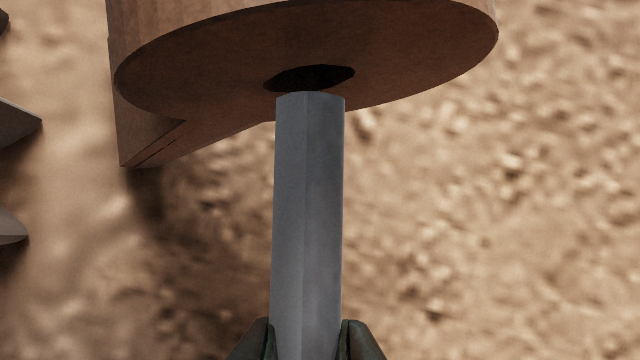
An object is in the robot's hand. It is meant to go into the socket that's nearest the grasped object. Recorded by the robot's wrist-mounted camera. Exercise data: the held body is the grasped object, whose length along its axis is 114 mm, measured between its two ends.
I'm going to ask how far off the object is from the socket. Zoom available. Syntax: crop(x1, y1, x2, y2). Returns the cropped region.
crop(190, 0, 550, 360)
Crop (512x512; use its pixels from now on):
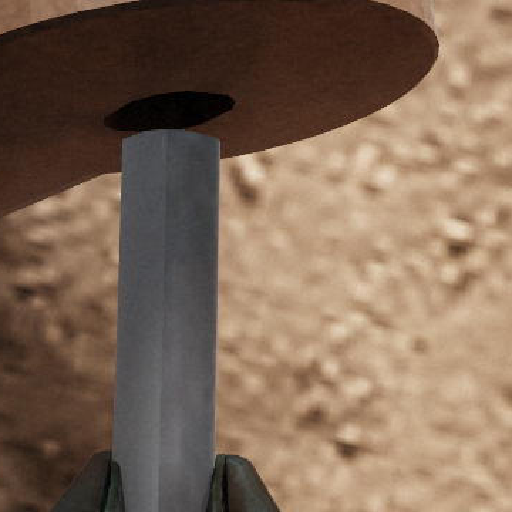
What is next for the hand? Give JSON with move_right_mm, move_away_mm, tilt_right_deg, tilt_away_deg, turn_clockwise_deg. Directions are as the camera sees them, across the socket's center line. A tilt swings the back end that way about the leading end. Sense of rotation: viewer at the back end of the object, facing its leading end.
{"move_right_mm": 0.2, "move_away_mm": -3.3, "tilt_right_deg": 9, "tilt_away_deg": 1, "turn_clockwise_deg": 0}
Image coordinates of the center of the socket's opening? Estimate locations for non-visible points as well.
(169, 113)
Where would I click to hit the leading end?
(171, 142)
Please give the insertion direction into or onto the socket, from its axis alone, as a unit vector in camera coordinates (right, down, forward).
[-0.13, -0.99, 0.10]
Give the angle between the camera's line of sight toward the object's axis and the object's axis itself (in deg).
76°
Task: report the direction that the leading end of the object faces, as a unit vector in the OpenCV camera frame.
[0.02, -0.99, 0.11]
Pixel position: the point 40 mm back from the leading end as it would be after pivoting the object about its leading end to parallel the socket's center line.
(213, 461)
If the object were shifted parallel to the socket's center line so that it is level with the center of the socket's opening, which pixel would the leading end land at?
(168, 121)
